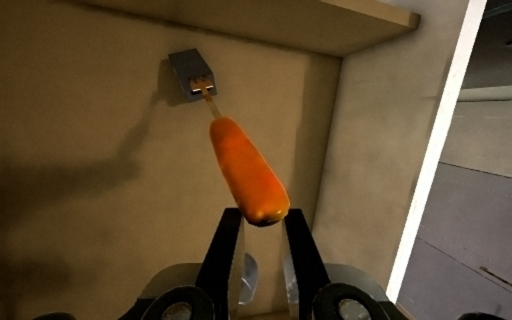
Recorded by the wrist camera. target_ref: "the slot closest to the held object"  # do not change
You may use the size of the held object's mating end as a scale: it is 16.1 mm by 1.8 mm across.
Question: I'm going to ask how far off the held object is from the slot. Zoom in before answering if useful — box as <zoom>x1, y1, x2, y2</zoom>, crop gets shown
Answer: <zoom>120, 10, 250, 140</zoom>
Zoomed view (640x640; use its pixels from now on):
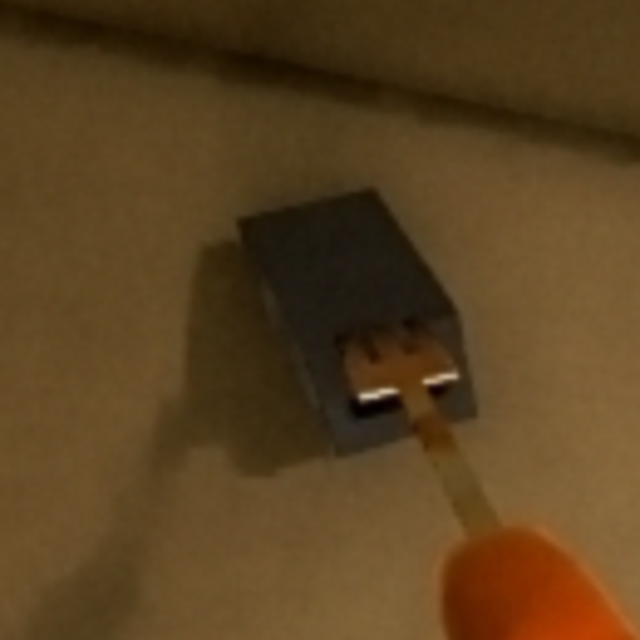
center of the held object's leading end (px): (379, 328)
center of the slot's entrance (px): (397, 397)
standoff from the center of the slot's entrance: 13 mm
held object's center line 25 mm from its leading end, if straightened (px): (427, 408)
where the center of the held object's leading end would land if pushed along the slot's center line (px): (357, 291)
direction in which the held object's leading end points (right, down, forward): [-0.38, -0.60, 0.70]
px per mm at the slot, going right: 5.0

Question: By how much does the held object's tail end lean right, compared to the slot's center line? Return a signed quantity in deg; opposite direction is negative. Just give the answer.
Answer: -0.8

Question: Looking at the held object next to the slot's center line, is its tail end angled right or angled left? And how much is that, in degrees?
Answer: 0.8 deg left
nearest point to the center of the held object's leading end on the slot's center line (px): (418, 433)

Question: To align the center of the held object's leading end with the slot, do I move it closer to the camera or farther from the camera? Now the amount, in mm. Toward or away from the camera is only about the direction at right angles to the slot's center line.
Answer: 23 mm farther

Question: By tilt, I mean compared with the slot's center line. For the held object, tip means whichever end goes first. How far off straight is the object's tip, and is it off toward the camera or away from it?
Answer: 13.6°, away from the camera
